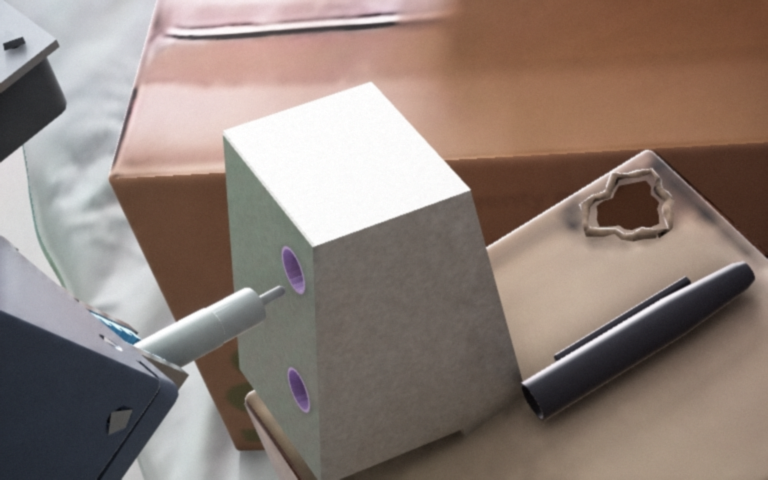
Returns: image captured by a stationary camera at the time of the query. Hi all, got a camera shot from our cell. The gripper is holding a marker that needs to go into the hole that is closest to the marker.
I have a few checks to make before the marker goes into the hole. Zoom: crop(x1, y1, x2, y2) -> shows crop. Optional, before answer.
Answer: crop(160, 170, 360, 370)
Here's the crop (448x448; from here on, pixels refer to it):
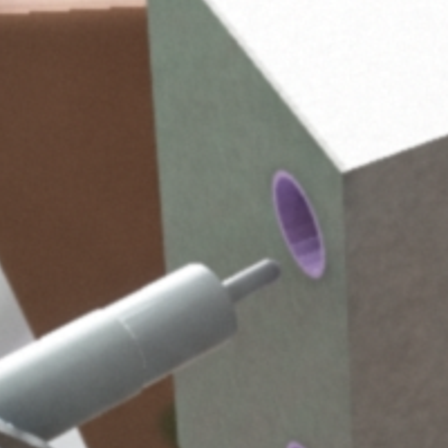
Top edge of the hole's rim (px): [280, 176]
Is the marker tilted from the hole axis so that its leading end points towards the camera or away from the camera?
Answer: Away
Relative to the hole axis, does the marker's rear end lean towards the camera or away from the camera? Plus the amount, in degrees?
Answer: 14° towards
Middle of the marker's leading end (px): [277, 266]
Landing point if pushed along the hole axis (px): [303, 257]
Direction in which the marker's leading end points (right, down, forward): [0.72, -0.39, 0.57]
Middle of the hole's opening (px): [298, 224]
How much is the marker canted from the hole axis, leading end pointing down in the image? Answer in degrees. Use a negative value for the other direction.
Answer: -7
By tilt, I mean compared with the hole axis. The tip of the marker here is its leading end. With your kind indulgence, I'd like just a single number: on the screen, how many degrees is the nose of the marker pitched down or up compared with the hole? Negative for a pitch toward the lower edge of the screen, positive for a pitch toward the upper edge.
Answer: +7°
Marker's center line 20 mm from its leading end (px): [131, 344]
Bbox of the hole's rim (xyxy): [275, 176, 321, 271]
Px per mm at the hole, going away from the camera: 3.0
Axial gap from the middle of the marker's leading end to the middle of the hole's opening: 3.0 mm
